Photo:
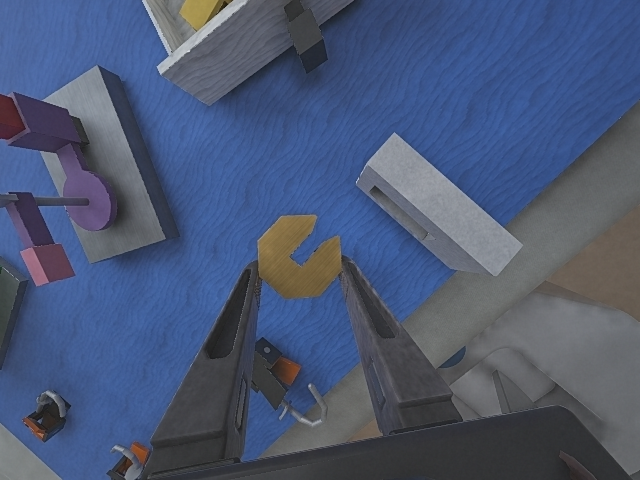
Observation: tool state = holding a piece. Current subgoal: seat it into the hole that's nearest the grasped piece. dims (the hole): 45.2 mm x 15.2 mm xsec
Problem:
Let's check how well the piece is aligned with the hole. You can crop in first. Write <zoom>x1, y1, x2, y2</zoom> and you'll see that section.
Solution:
<zoom>260, 70, 540, 350</zoom>
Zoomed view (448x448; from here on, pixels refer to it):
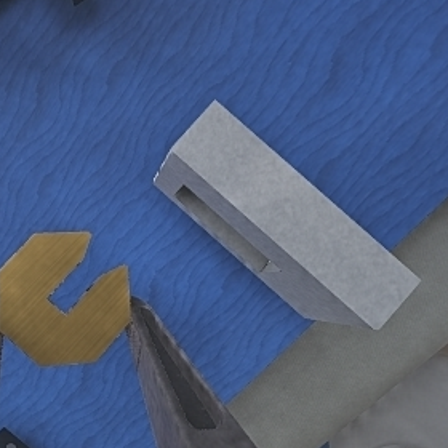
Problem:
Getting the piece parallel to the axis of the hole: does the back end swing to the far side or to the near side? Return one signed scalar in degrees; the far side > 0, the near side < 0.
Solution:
6
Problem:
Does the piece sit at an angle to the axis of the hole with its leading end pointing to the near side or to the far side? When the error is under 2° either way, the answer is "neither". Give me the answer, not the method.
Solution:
Far side
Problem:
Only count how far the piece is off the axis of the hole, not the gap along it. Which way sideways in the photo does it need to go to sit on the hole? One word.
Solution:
right
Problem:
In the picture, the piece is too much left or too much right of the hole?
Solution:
Too much left
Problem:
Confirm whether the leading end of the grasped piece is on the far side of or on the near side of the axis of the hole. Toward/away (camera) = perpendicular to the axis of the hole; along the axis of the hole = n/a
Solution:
Near side
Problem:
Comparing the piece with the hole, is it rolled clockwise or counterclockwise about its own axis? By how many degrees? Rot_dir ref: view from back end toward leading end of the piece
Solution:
Clockwise, 3°
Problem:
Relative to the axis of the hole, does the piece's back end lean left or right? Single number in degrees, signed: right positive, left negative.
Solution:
1
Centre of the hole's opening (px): (224, 231)
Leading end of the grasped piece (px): (105, 252)
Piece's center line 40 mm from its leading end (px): (29, 336)
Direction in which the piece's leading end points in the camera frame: [0.66, -0.74, 0.14]
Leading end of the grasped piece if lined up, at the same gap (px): (160, 302)
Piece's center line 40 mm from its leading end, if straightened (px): (31, 334)
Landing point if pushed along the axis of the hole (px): (169, 181)
